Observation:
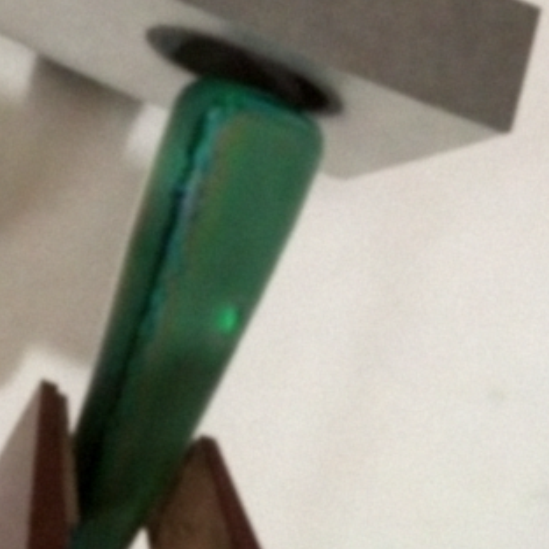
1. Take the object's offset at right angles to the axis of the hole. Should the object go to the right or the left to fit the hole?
It should go to the left.
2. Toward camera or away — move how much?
7.8 mm toward the camera.
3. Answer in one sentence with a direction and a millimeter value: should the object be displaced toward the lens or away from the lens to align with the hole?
It should be displaced 7.8 mm toward the lens.
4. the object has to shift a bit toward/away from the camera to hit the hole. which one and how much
toward, 7.8 mm
